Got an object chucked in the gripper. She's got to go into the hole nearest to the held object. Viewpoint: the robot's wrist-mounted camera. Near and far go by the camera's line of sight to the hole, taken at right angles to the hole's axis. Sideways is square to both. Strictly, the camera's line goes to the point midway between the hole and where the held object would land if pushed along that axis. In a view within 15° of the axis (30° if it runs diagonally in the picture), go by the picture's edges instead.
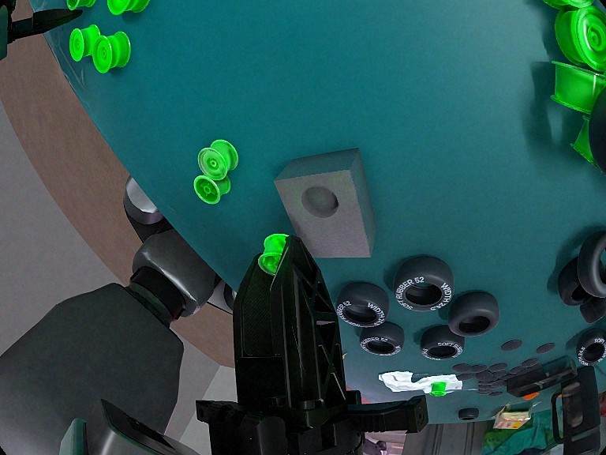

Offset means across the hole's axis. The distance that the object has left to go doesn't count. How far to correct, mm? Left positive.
-6 mm
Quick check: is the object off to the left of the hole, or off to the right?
It's off to the left.
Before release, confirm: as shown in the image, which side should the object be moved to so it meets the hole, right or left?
Right
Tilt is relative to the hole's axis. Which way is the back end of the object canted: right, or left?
It's canted right.
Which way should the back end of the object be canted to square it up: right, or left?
It should be canted left.
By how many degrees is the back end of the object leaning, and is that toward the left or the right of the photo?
12°, toward the right.
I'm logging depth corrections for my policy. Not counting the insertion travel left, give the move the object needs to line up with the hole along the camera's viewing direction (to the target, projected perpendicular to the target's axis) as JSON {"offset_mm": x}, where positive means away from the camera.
{"offset_mm": -12}
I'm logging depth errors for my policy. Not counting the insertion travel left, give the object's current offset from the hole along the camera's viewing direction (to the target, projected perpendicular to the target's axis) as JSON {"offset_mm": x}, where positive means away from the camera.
{"offset_mm": 12}
